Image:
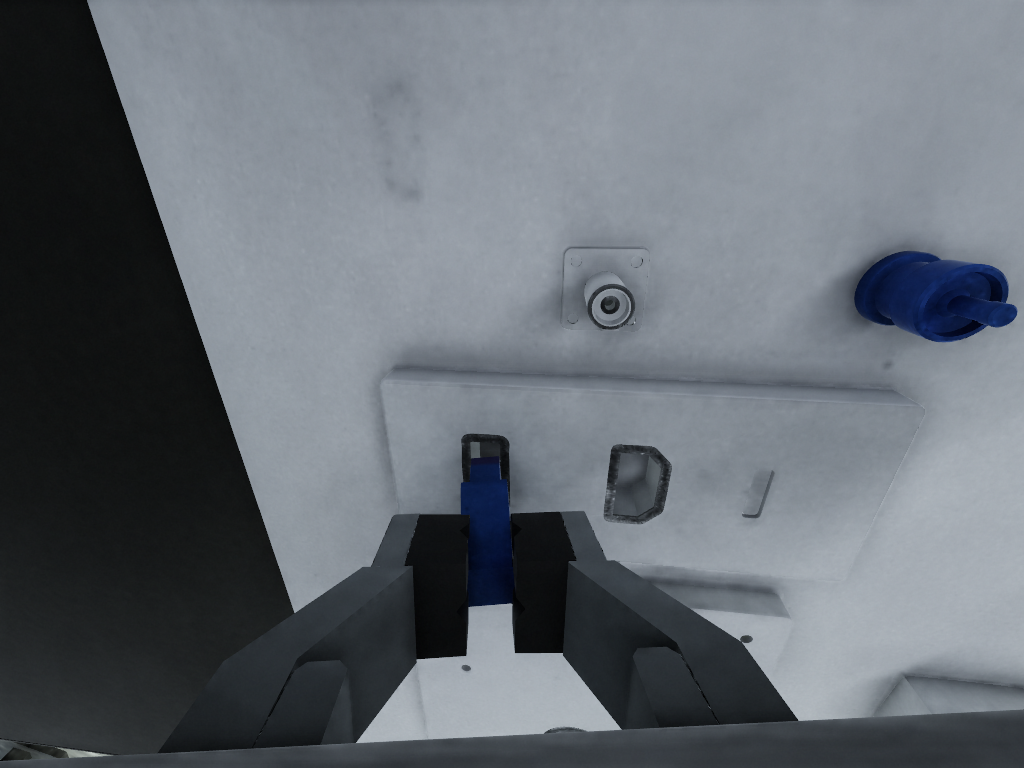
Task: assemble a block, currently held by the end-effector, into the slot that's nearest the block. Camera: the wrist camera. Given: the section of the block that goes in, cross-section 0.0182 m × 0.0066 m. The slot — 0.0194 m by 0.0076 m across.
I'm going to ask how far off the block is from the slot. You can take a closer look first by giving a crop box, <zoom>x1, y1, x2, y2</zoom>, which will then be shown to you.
<zoom>340, 430, 570, 660</zoom>
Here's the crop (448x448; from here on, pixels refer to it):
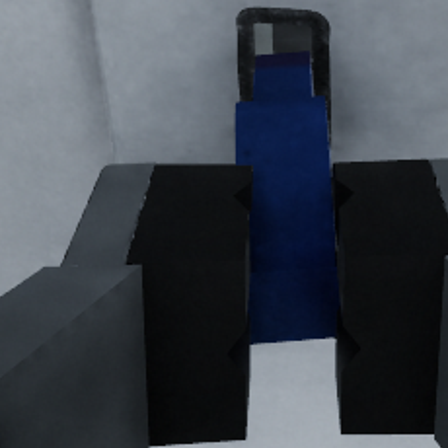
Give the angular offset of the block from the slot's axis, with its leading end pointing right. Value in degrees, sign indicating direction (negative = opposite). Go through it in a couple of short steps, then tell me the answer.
Leading end at [289, 111]
20 mm back along its center line: [290, 246]
If it were straight, that would be at [255, 240]
The difference has a component of 35.1 px right
At about 10.0 px/mm, that's 35.1 / 10.0 = 3.5 mm
Its tail end leans asin(3.5 / 20) = 10° that way, so its leading end points left
Answer: -10
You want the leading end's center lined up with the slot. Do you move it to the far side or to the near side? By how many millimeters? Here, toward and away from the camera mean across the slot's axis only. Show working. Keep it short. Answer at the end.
Leading end at [289, 111], slot at [284, 88]
Gap along the axis ≈ 4.8 mm
Pushed straight in, it lands at [296, 88]
Its miss has a component of 3.2 px to the near side
Scale that way ≈ 6.23 px/mm
Offset = 3.2 / 6.23 = 0.5 mm
Answer: 0.5 mm to the far side
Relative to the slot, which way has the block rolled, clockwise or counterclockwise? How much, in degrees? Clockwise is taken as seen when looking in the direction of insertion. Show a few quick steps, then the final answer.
Across its leading end, its midline runs from [263, 114] to [316, 109]
Matched to the slot, that would run from [263, 112] to [316, 110]
So it's rolled about 3° counterclockwise
Answer: 3° counterclockwise
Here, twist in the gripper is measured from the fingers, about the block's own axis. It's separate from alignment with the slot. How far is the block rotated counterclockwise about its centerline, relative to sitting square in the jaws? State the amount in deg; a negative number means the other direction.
6
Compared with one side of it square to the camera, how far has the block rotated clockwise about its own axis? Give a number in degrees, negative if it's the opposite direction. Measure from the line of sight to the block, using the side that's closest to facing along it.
-5
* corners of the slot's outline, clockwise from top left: [251, 22], [311, 25], [314, 149], [259, 145]
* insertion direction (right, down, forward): [0.12, -0.41, 0.91]
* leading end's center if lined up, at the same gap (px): [277, 111]
